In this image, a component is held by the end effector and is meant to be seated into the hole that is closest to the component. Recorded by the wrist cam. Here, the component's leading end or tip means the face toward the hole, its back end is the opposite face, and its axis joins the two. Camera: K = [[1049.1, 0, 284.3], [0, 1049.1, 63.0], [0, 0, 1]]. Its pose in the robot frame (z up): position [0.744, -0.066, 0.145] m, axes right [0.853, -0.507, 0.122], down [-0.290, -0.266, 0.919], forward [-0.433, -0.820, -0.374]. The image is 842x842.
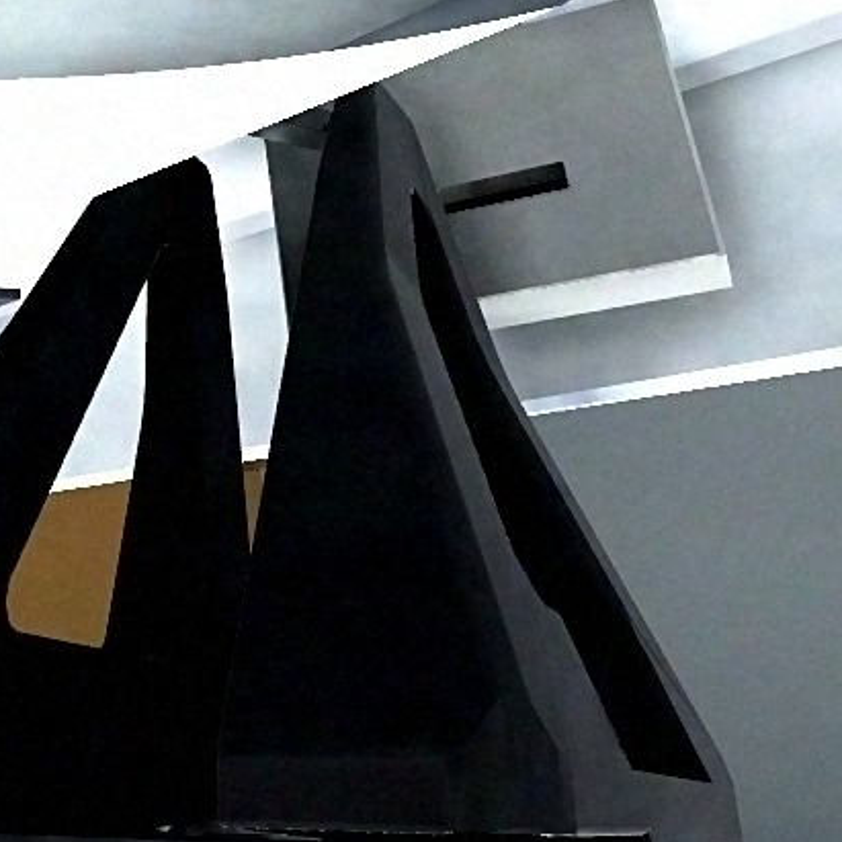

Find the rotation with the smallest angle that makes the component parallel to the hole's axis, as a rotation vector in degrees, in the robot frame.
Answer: [2, 0, -3]

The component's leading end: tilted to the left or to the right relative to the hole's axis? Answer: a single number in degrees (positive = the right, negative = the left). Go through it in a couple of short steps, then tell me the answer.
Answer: Leading end at (282, 133)
10 mm back along its center line: (245, 111)
If it were straight, that would be at (250, 113)
The difference has a component of 4.3 px to the left
At about 7.47 px/mm, that's 4.3 / 7.47 = 0.6 mm
Its back end leans asin(0.6 / 10) = 3° that way, so its leading end points to the right
Answer: +3

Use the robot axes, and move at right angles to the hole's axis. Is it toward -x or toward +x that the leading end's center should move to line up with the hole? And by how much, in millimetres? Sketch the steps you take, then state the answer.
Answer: Move to the right ≈ 19.7 mm, along [0.98, -0.13, 0.13]
Move toward the bottom of the picture ≈ 8.1 mm, along [-0.13, 0.02, 0.99]
x: 19.7 × 0.98 + 8.1 × -0.13 = 18.3 mm
Answer: +x, 18.3 mm

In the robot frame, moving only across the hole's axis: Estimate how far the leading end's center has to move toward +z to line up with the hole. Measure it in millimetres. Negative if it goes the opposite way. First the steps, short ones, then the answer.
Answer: Move to the right ≈ 19.7 mm, along [0.98, -0.13, 0.13]
Move toward the bottom of the picture ≈ 8.1 mm, along [-0.13, 0.02, 0.99]
z: 19.7 × 0.13 + 8.1 × 0.99 = 10.6 mm
Answer: +10.6

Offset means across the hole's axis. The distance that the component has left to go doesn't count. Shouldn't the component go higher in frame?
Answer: No

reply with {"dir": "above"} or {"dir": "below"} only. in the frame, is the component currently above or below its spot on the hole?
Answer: {"dir": "above"}

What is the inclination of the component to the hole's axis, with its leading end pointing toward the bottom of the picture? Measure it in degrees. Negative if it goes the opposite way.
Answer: +2

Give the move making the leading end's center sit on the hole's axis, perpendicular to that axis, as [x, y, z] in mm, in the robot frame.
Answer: [18.3, -2.4, 10.6]

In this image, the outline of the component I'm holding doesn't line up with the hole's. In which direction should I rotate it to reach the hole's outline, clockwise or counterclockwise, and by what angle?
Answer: Counterclockwise, 26°.

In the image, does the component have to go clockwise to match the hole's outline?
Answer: No.
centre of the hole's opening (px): (455, 198)
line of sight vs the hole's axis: 18°
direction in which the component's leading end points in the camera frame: [0.45, 0.32, 0.84]
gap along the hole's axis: 11.4 mm
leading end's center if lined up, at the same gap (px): (431, 180)
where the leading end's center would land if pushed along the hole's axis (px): (314, 152)
